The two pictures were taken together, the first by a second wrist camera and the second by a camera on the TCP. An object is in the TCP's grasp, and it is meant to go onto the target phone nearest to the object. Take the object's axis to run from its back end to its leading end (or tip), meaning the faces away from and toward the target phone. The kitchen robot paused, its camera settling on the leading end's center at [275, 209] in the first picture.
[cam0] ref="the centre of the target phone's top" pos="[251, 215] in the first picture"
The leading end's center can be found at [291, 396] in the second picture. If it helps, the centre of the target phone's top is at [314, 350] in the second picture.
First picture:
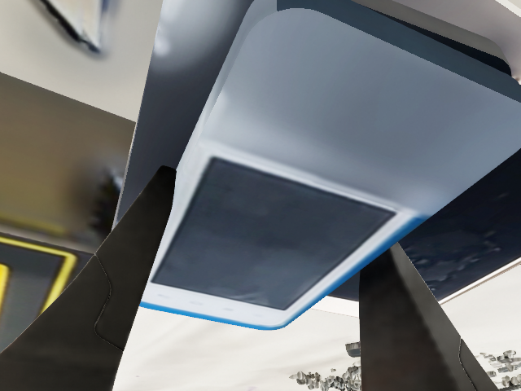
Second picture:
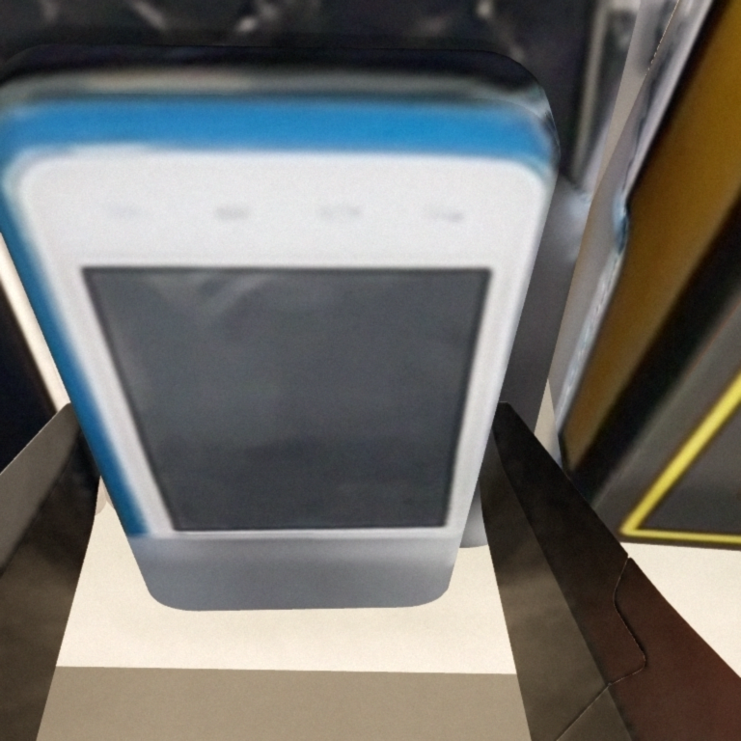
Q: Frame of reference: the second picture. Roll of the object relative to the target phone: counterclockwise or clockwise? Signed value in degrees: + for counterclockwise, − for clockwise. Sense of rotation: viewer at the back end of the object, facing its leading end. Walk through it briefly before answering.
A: Across its leading end, its midline runs from [99, 398] to [479, 395]
Matched to the target phone, that would run from [102, 404] to [480, 389]
So it's rolled about 3° clockwise
=> -3
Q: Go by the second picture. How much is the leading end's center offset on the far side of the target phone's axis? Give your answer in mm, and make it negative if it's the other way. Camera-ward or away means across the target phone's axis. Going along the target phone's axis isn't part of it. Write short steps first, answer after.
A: The second picture: leading end at [291, 396], target phone at [314, 350]
The first picture: leading end at [275, 209], target phone at [251, 215]
Let g be the gap along the axis, d the offset away from the second picture's camera, and s the offset to the right in the second picture
s ≈ -3.1 mm
In the second picture it looks 7.8 mm out along the axis: 0.77 g + 0.64 d + 0.01 s = 7.8
In the first picture it looks -1.7 mm out along the axis: 0.82 g - 0.51 d - 0.26 s = -1.7
Solving: g = 2.6 mm, d = 9.1 mm
=> 9.1
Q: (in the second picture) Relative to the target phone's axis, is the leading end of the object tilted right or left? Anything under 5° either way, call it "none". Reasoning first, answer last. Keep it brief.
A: Leading end at [291, 396]
10 mm back along its center line: [290, 448]
If it were straight, that would be at [287, 448]
The difference has a component of 2.5 px right
At about 6.47 px/mm, that's 2.5 / 6.47 = 0.4 mm
Its back end leans asin(0.4 / 10) = 2° that way, so its leading end points left
=> none
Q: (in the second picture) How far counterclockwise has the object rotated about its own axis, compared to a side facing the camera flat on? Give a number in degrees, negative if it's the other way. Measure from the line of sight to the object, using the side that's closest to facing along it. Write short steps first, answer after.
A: Across its leading end, its midline runs from [99, 398] to [479, 395]
Square to the camera, that would run from [97, 391] to [478, 401]
So it's rolled about 3° counterclockwise
=> 3
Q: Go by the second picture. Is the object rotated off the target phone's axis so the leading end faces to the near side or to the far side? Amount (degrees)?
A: 0°
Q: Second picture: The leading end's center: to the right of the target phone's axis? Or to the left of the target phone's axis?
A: Left
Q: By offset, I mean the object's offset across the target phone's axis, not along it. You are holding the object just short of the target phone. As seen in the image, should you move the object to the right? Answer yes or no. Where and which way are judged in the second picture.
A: Yes
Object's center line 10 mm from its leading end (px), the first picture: [275, 238]
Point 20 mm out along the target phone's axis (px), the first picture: [251, 274]
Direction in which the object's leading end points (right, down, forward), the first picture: [0.03, -0.79, 0.62]
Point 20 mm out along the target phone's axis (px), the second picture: [308, 458]
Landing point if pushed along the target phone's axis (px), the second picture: [292, 384]
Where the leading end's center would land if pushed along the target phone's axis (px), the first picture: [275, 202]
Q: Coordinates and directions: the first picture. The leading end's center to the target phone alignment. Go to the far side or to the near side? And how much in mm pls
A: 6.5 mm to the far side
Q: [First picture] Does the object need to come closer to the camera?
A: No.
